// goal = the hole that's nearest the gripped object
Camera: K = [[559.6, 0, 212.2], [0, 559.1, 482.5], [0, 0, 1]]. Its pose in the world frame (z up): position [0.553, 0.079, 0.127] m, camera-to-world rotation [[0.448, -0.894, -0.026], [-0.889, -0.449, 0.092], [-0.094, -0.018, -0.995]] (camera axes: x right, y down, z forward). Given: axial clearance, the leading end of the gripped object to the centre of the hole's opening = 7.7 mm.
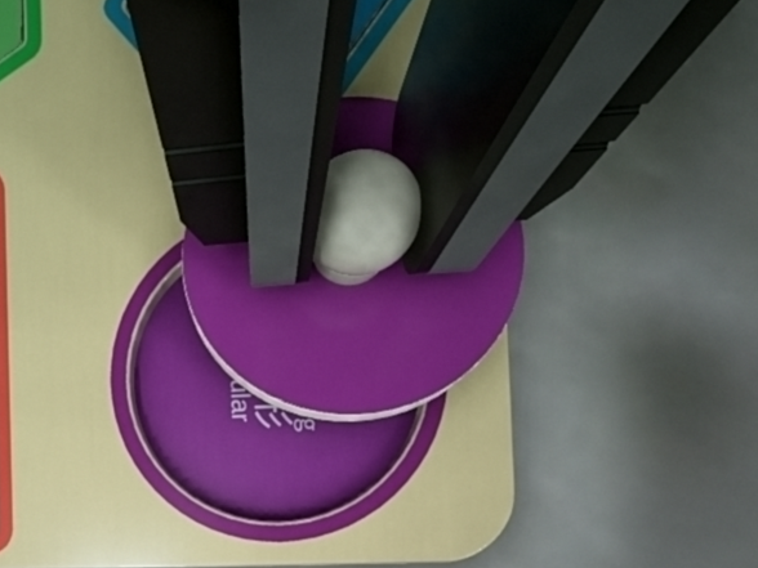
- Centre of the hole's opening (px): (274, 373)
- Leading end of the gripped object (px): (345, 263)
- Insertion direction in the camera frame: [0.09, 0.02, 1.00]
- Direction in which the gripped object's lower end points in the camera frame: [0.08, 0.11, 0.99]
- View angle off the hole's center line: 12°
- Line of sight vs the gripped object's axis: 29°
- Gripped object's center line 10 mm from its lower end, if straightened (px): (357, 227)
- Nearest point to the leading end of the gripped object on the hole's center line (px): (275, 361)
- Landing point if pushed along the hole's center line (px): (337, 285)
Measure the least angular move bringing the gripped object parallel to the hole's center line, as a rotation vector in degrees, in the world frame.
[2, -5, 0]
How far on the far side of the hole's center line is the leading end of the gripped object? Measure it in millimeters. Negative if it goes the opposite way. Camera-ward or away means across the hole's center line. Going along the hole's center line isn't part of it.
15
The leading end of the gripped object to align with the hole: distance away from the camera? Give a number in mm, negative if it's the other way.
-15
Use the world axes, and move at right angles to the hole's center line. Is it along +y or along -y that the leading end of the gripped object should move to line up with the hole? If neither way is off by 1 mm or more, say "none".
+y
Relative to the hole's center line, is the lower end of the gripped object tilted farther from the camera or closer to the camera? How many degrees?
5° closer
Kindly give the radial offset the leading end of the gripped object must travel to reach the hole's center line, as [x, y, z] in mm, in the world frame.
[-15.5, 2.4, 0.0]
